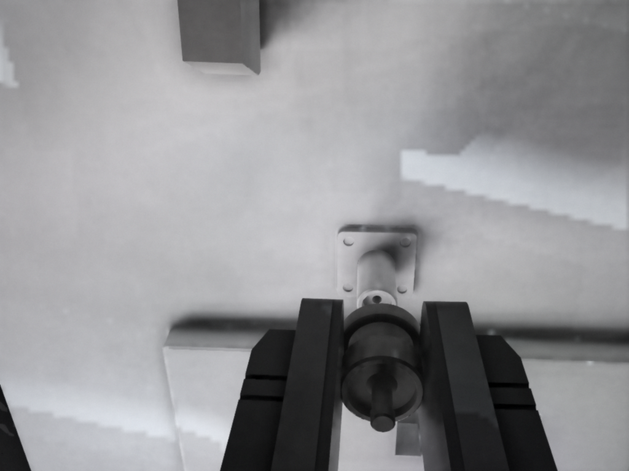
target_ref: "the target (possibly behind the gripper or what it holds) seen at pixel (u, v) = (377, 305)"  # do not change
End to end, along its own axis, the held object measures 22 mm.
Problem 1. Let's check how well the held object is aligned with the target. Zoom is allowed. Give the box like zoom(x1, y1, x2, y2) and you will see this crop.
zoom(270, 171, 570, 471)
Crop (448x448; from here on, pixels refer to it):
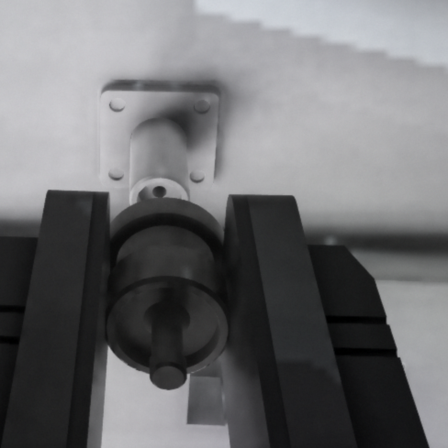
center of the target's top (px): [159, 201]
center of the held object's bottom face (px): [164, 247]
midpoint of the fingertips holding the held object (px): [167, 299]
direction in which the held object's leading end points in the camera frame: [0.08, -0.44, 0.89]
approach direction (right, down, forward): [0.07, -0.50, 0.86]
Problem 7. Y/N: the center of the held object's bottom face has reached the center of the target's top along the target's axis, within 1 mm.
no
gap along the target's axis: 15 mm
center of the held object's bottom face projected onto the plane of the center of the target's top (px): [162, 175]
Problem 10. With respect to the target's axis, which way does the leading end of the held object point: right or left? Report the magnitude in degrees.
right, 0.1°
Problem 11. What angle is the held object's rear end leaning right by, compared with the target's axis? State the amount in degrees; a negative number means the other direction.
-0.1
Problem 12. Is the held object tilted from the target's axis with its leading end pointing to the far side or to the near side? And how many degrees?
far side, 3.7°
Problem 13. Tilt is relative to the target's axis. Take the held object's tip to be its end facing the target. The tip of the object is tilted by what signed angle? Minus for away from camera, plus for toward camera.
-3.7°
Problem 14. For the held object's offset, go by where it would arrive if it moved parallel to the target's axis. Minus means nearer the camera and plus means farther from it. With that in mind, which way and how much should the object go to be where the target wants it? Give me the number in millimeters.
+4 mm
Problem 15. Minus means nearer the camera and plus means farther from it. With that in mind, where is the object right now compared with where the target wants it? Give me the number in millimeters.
-4 mm
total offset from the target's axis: 4 mm
